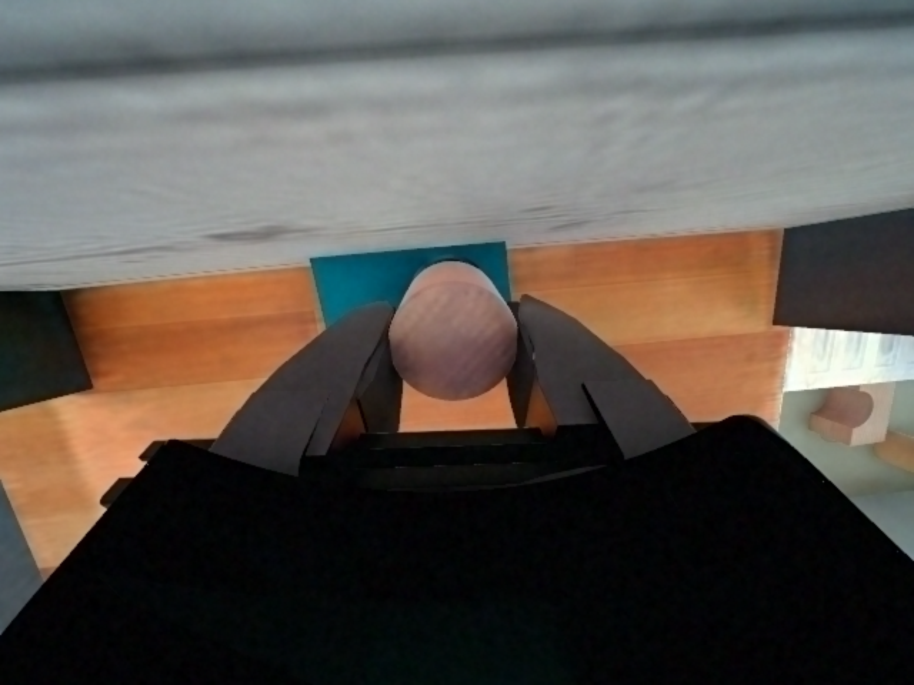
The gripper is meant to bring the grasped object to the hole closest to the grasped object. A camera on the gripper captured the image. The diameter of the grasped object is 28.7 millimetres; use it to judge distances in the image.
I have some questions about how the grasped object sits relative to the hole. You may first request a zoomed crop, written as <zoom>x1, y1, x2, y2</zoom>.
<zoom>360, 240, 530, 410</zoom>
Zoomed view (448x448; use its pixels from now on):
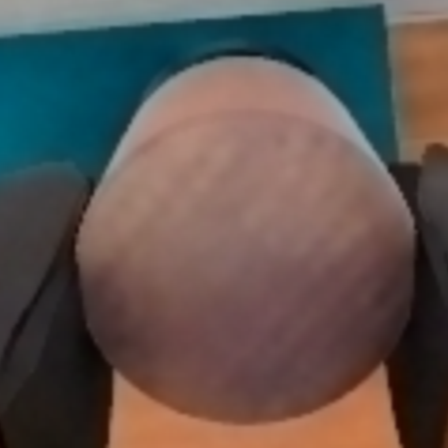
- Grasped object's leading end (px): [243, 182]
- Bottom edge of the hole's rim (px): [238, 255]
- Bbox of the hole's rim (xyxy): [129, 39, 343, 255]
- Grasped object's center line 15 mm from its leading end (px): [245, 225]
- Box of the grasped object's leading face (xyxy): [119, 55, 365, 293]
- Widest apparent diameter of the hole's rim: 217 px
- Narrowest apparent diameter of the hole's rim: 213 px
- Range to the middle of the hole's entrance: 11.0 cm
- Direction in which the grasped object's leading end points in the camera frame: [-0.03, -0.39, 0.92]
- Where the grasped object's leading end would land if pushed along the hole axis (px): [238, 171]
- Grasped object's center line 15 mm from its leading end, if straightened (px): [247, 194]
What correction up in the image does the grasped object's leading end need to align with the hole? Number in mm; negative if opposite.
2.9
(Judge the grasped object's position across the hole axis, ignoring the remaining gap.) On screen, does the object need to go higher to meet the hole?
Yes
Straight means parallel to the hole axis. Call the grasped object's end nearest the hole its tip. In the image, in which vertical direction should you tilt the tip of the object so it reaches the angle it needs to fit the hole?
Down
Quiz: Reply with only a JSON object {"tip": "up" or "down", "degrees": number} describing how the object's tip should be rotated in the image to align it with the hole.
{"tip": "down", "degrees": 12}
